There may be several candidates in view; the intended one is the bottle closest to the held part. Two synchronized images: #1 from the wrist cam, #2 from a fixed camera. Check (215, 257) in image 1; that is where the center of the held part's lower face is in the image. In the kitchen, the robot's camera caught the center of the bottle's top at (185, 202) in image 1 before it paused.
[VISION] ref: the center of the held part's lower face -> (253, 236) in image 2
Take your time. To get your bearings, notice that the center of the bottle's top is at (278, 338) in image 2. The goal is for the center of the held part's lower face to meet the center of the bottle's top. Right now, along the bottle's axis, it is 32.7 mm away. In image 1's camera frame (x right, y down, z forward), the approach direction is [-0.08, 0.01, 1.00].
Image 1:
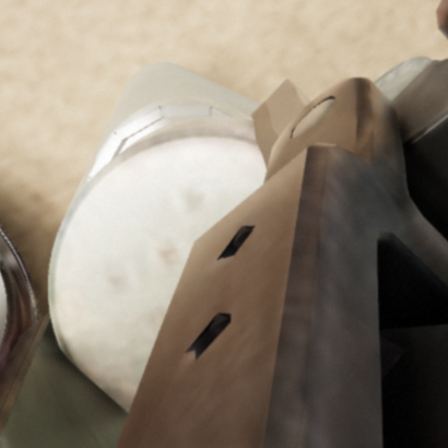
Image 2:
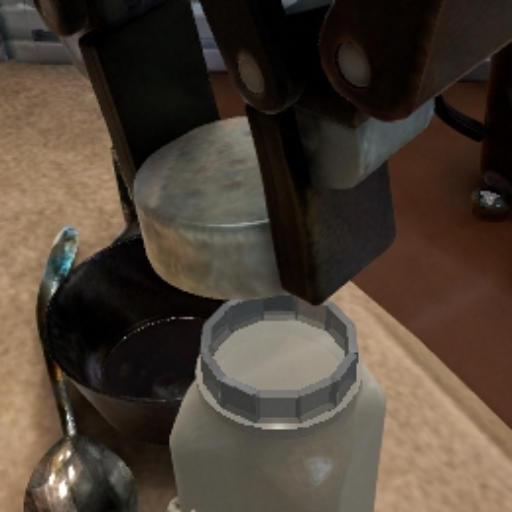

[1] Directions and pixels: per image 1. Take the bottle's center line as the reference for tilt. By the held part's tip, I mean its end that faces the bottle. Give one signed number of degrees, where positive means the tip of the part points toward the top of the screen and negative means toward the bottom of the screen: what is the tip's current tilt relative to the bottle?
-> 5

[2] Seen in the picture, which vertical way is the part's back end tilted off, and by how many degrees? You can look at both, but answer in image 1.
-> Down, 5°

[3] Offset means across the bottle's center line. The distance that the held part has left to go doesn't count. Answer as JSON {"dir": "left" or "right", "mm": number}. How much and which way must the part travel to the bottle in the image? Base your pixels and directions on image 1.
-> {"dir": "left", "mm": 6.2}

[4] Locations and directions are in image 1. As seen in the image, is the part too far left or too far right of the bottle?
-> Too far right

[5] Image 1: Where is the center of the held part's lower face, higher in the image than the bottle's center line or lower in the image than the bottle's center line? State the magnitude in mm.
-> Lower, 4.3 mm
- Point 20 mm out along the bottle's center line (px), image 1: (178, 216)
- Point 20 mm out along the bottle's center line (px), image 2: (277, 268)
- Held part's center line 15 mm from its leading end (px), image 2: (243, 167)
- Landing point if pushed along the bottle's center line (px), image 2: (258, 358)
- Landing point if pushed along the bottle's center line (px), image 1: (220, 226)

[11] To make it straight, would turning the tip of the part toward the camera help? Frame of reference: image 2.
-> No

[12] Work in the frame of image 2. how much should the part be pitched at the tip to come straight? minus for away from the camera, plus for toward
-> -2°
